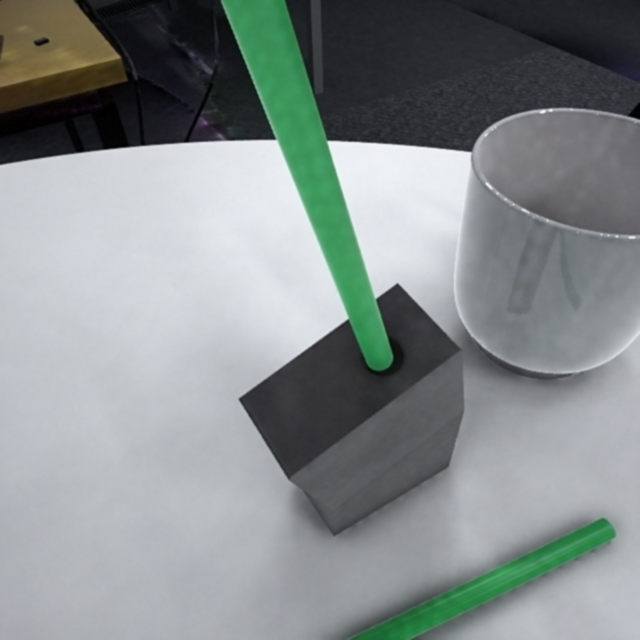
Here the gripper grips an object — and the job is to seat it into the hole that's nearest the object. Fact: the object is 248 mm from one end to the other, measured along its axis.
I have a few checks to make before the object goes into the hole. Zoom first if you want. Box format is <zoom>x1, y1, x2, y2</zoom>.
<zoom>310, 300, 420, 410</zoom>
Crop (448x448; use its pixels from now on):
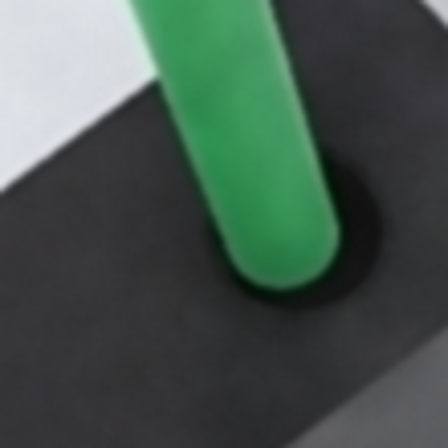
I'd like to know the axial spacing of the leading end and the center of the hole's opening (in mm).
3 mm
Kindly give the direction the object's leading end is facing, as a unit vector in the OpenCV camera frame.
[0.24, 0.50, 0.83]
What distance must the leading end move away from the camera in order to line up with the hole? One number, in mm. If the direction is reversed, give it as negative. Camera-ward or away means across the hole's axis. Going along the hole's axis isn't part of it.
1
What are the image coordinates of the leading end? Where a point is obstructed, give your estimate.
[282, 236]
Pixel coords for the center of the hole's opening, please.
[298, 231]
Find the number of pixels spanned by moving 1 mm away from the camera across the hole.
13.0
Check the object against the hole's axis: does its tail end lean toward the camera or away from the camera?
Away
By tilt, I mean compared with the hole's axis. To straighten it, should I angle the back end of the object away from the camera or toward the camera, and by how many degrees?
Toward the camera, 3 degrees
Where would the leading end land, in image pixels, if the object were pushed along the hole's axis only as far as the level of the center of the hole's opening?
[288, 253]
